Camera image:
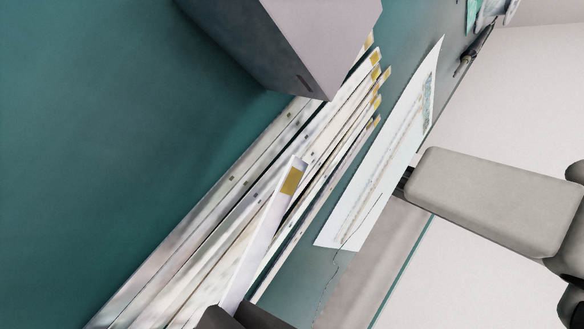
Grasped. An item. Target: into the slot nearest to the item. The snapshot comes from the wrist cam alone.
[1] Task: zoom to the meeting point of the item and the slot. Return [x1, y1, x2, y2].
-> [200, 30, 440, 270]
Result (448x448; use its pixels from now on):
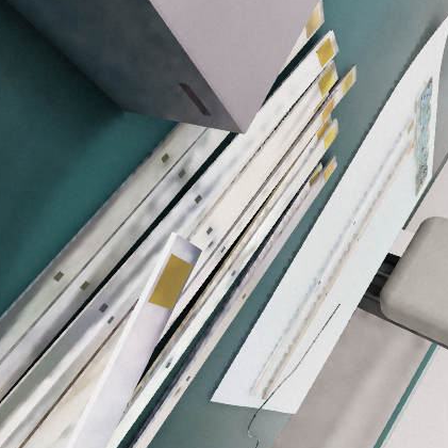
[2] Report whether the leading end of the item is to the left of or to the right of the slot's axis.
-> right
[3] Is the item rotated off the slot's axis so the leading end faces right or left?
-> left
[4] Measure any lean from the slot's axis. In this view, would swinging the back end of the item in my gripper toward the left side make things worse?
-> No
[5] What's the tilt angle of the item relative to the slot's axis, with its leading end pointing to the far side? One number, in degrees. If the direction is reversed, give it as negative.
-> 2
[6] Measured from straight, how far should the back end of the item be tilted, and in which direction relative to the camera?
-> 2°, away from the camera
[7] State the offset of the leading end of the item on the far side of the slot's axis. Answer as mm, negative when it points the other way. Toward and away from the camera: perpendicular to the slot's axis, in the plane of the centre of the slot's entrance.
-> -4.8
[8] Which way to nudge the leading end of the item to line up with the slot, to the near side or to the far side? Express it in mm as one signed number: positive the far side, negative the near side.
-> 4.8
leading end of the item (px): (188, 241)
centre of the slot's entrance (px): (196, 100)
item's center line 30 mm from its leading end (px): (116, 388)
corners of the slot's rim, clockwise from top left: (177, 82), (187, 83), (212, 116), (203, 115)
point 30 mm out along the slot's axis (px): (122, 232)
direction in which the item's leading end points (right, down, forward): [0.44, -0.90, 0.04]
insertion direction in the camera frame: [0.49, -0.87, 0.00]
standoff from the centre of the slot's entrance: 25.4 mm
